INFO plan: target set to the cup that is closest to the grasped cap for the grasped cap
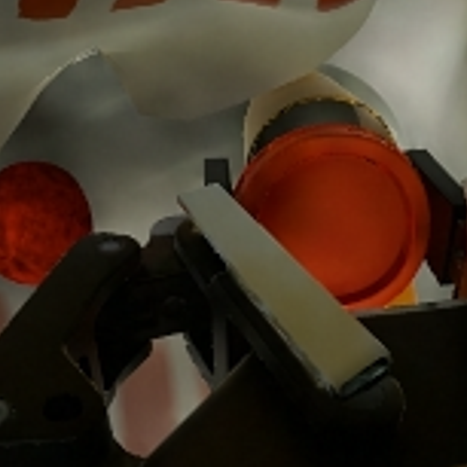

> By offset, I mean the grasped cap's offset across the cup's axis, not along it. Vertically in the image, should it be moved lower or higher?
Higher
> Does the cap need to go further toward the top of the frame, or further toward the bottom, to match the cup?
Further toward the top
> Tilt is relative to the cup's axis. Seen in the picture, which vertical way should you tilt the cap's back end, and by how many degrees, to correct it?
Down, 7°
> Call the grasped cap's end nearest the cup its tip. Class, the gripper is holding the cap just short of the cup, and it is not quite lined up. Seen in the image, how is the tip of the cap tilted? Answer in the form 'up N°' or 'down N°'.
down 7°
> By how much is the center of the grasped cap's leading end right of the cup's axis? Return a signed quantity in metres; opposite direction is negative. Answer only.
-0.0042
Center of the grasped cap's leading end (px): (329, 224)
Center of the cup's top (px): (324, 172)
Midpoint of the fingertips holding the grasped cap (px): (314, 182)
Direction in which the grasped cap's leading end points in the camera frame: [-0.04, -0.14, 0.99]
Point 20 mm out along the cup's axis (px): (344, 199)
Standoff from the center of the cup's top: 0.0223 m
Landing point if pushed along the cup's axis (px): (309, 191)
